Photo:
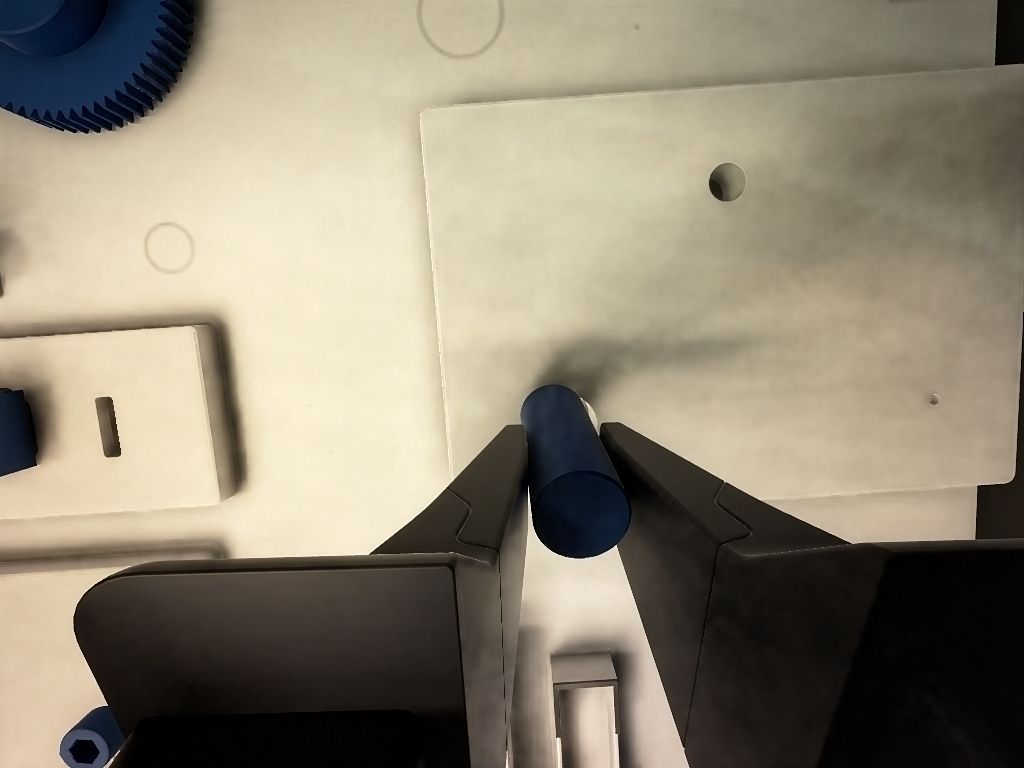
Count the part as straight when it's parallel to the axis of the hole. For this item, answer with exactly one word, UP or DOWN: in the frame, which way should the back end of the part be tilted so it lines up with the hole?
UP

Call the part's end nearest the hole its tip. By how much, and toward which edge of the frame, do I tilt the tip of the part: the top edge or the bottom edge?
10° toward the bottom edge

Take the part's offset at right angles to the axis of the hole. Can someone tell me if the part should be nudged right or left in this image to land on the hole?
It should be nudged right.

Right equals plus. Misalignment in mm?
-4 mm

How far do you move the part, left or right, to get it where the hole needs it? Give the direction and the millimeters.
4 mm right

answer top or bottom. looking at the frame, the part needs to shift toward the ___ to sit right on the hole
bottom

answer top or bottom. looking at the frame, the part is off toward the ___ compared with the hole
top

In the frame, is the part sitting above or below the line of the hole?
Above
